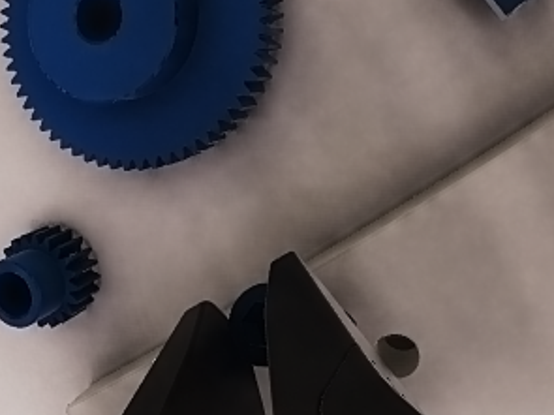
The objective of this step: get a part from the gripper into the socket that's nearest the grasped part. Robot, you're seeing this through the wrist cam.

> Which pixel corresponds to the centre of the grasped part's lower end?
(337, 332)

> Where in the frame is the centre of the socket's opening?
(395, 356)

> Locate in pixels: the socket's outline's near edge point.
(404, 336)

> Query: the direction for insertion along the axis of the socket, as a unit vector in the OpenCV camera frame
[0.29, -0.13, 0.95]

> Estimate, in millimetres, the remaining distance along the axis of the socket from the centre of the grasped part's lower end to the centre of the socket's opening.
3.5 mm

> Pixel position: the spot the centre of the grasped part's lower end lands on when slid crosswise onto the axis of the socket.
(393, 364)

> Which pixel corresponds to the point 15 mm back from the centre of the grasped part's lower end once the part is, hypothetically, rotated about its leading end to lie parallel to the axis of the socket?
(319, 364)

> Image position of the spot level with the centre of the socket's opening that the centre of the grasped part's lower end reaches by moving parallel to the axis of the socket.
(340, 325)

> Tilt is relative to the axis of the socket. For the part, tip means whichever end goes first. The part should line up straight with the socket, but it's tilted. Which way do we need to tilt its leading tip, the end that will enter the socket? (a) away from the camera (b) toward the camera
b

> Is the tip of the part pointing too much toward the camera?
No

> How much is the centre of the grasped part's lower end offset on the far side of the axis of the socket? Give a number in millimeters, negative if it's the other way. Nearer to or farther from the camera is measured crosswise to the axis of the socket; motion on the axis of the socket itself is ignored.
-1.9

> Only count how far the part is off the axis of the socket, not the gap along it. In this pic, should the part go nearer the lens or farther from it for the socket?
Farther

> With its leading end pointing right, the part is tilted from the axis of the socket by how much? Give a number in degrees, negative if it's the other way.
20

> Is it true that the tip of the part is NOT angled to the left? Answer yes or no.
yes
